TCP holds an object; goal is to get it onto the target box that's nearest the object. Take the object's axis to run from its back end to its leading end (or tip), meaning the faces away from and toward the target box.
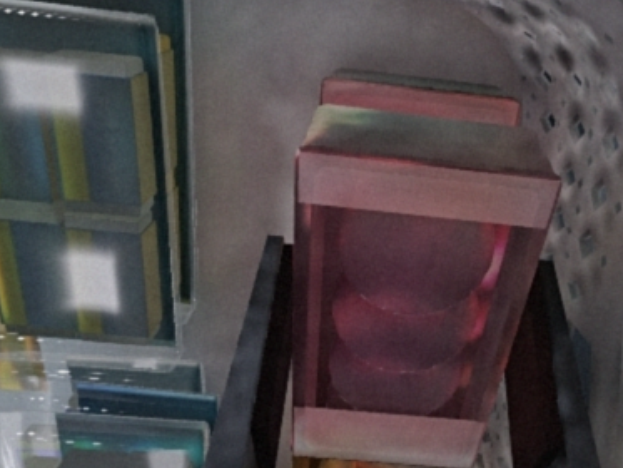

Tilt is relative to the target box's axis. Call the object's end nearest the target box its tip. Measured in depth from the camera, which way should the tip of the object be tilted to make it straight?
Away from the camera
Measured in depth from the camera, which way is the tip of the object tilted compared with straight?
Toward the camera
